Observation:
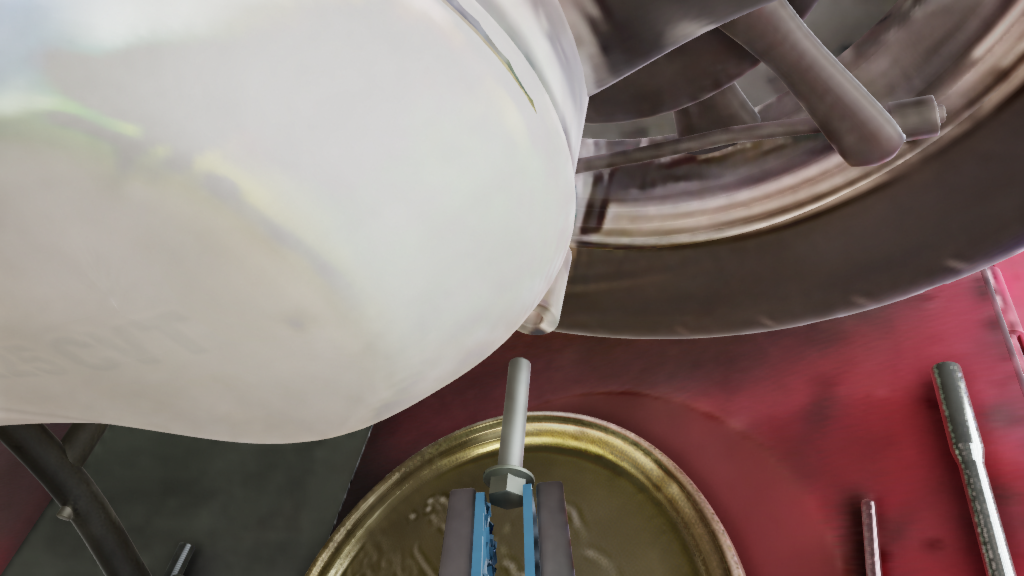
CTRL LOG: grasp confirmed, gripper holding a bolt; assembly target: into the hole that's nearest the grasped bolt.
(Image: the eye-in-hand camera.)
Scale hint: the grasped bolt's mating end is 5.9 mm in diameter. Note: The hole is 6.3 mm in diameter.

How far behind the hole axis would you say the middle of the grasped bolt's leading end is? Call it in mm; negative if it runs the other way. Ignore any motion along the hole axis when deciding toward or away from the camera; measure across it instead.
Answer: 4.6

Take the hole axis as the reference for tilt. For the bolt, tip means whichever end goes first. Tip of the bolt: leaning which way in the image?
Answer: Left

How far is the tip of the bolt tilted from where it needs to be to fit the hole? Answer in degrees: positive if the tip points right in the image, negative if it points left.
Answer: -5°

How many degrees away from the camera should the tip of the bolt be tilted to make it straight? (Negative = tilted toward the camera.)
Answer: -4°

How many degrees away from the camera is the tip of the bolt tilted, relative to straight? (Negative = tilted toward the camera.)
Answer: 4°

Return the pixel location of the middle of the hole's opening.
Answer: (531,319)

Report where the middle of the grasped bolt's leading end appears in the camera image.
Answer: (520,362)

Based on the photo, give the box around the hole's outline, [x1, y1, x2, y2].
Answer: [519, 311, 542, 326]

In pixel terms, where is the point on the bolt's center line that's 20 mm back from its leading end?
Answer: (513,426)

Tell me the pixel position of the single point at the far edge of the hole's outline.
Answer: (529,326)

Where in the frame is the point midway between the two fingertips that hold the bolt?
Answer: (510,517)

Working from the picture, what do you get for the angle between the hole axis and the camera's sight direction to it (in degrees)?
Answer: 52°

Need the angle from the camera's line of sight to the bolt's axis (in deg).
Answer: 52°

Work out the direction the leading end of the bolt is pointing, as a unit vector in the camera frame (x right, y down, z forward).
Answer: [0.08, -0.71, 0.70]

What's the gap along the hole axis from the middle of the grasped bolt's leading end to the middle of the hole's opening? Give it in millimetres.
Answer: 11.8 mm

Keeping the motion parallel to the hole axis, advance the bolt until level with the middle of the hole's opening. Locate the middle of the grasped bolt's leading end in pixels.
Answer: (527,328)

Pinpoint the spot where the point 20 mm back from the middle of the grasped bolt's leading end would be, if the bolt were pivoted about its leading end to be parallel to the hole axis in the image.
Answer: (505,428)
